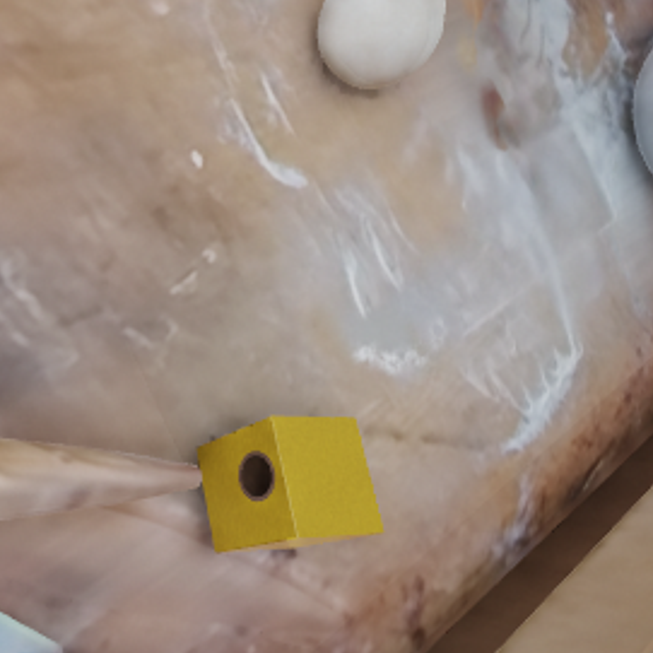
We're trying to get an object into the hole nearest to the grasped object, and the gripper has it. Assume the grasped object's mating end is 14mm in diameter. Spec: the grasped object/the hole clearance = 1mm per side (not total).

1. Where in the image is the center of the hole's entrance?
(256, 476)
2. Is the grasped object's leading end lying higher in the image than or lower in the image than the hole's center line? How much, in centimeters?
0.0 cm
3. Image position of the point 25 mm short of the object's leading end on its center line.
(142, 477)
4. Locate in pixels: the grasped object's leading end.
(198, 476)
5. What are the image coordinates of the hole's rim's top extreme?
(255, 455)
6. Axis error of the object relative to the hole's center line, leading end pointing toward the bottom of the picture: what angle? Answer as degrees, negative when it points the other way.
0.4
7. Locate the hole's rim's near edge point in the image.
(271, 475)
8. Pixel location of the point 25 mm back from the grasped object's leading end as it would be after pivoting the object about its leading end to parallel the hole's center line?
(141, 477)
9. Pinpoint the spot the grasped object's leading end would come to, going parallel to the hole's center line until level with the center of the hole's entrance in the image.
(253, 475)
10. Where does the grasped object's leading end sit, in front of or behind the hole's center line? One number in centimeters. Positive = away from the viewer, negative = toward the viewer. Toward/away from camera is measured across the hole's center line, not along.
0.2
